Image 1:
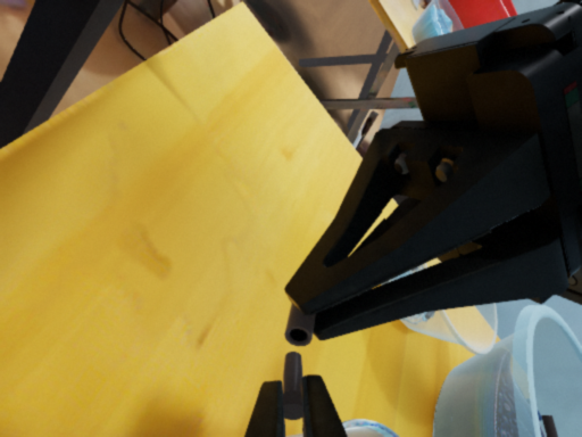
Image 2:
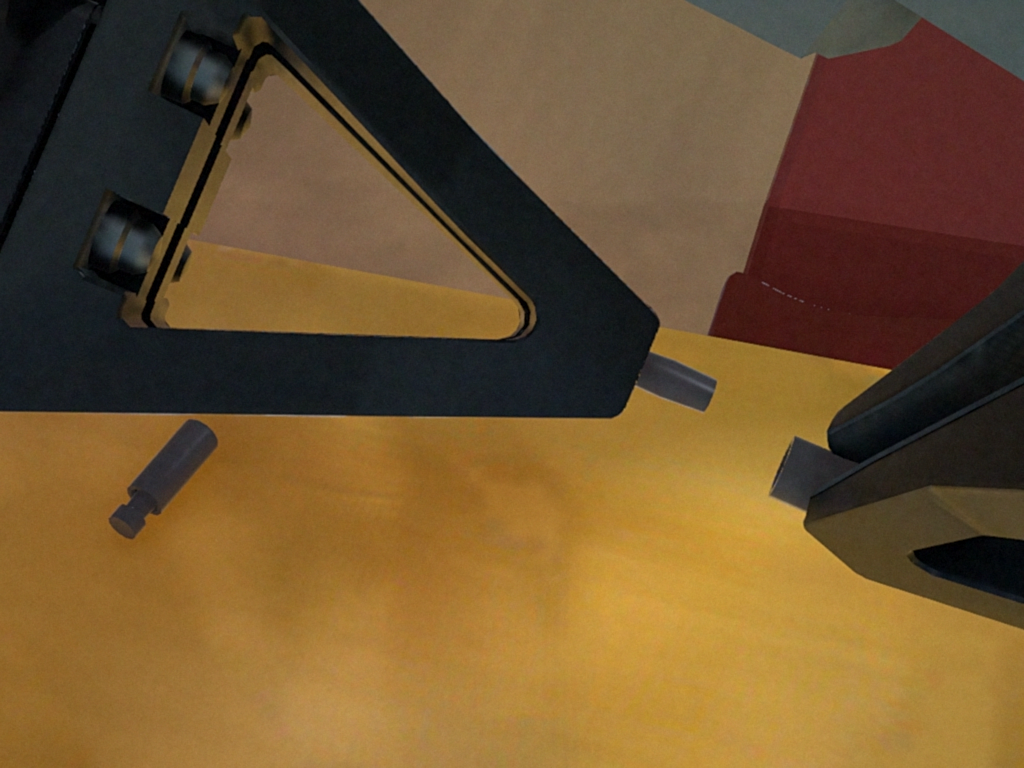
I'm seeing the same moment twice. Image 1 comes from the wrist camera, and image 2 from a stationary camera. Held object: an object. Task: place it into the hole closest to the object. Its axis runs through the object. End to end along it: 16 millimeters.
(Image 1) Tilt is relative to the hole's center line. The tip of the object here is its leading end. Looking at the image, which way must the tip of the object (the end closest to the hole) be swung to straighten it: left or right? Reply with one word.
right

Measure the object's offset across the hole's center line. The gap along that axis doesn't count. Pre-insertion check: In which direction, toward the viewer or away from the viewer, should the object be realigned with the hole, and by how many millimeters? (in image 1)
Away from the viewer, 4.6 mm
